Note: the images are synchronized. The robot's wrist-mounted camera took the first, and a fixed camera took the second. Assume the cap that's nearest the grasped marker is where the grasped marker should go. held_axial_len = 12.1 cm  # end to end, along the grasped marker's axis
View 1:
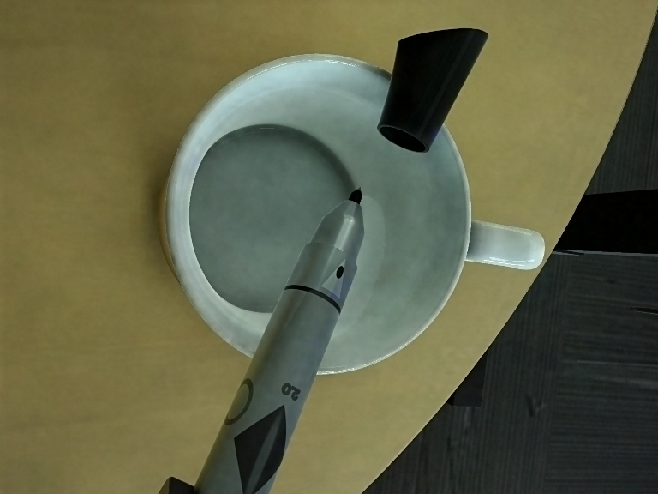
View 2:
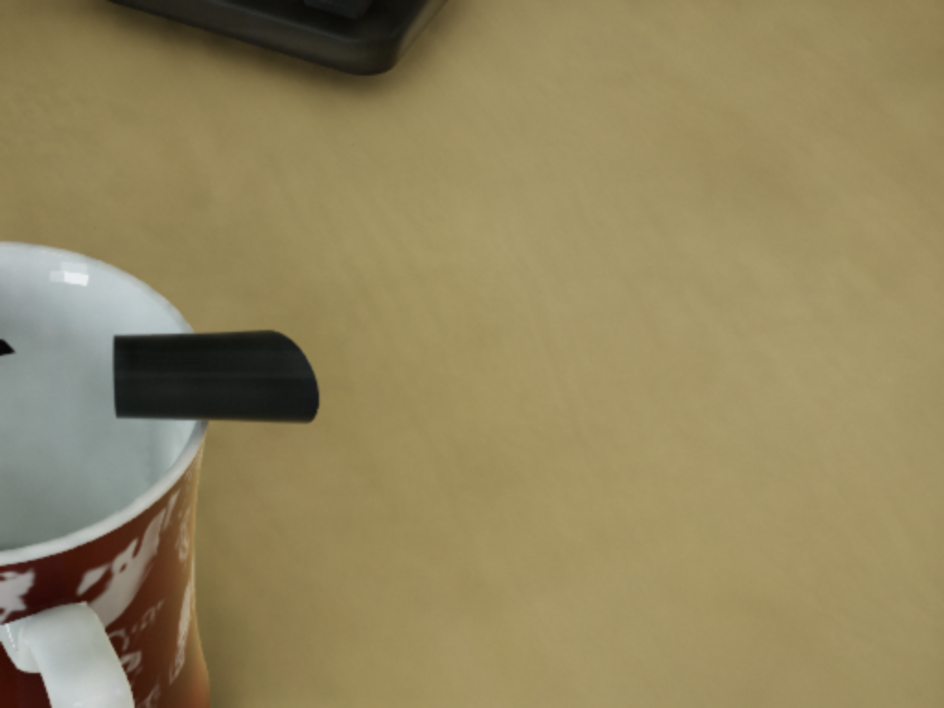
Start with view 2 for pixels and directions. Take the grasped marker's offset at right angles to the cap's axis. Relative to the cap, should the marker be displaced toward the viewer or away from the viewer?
Toward the viewer

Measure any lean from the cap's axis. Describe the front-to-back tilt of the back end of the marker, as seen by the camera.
Leaning toward the camera

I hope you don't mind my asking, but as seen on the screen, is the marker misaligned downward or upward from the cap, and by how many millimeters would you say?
Upward, 4.9 mm

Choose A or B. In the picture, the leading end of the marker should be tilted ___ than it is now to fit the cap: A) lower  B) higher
B

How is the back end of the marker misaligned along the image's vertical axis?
Tilted up

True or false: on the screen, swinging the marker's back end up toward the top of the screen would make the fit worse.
True
